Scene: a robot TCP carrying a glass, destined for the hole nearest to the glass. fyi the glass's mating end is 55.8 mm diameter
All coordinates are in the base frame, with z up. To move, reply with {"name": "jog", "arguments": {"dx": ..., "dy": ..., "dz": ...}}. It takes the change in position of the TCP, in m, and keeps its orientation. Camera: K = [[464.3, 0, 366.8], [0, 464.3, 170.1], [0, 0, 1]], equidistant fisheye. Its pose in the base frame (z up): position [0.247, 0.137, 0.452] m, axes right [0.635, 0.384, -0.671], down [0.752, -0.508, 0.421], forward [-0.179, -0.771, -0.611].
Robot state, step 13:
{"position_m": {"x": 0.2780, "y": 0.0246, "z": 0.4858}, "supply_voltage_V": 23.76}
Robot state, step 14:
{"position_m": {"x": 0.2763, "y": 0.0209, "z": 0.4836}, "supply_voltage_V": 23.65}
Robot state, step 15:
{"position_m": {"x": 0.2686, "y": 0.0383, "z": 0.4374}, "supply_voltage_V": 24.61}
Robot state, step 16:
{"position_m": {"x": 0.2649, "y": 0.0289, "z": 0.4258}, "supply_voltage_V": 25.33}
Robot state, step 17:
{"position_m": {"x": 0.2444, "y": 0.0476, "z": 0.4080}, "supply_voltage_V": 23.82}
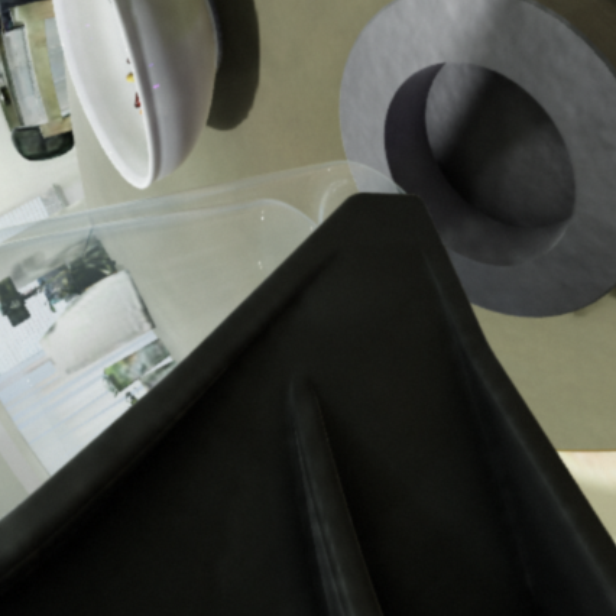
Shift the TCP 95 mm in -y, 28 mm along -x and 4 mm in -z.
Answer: {"name": "jog", "arguments": {"dx": -0.0280, "dy": -0.0950, "dz": -0.0040}}

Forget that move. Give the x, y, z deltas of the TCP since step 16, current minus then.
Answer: {"x": -0.0205, "y": 0.0187, "z": -0.0178}
